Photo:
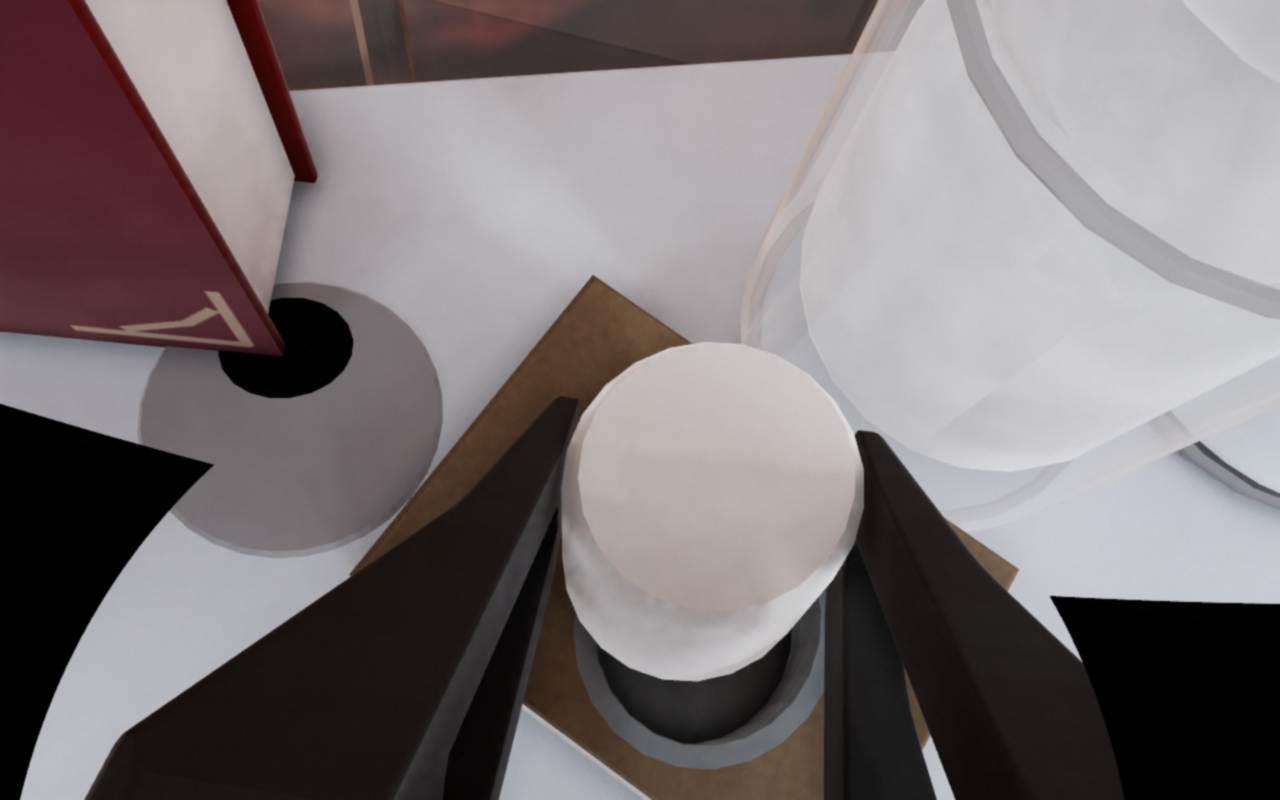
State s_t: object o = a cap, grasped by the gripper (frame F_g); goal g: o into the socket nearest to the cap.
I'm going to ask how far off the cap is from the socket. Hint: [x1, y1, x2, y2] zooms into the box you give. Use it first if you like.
[400, 230, 970, 800]
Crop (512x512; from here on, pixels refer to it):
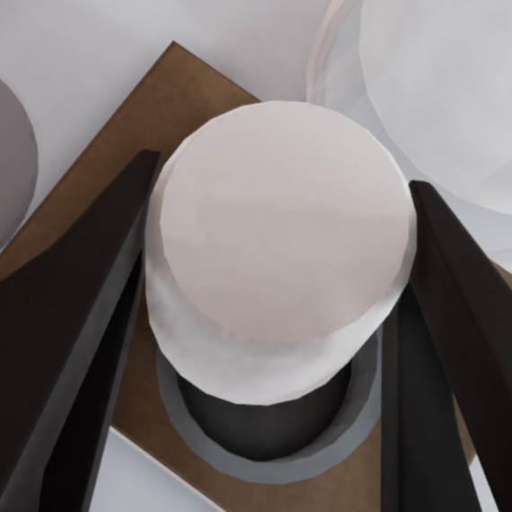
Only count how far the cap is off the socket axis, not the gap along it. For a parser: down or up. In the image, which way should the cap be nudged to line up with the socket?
down
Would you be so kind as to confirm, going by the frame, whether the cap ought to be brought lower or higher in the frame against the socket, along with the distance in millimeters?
Lower, 8 mm
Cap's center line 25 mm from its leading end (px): (280, 228)
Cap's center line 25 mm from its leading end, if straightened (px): (293, 252)
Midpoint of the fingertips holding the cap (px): (278, 195)
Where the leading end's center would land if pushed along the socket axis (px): (241, 304)
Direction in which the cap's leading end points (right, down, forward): [-0.06, 0.44, 0.90]
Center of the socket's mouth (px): (277, 350)
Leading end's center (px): (260, 285)
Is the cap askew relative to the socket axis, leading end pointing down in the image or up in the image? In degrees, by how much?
Down, 7.3°
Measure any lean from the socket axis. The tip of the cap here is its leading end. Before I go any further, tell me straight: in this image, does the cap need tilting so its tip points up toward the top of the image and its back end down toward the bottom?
Yes
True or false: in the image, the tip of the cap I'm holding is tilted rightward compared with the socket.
True
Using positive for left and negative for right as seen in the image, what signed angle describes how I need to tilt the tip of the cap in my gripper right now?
3.6°
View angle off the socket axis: 12.6°
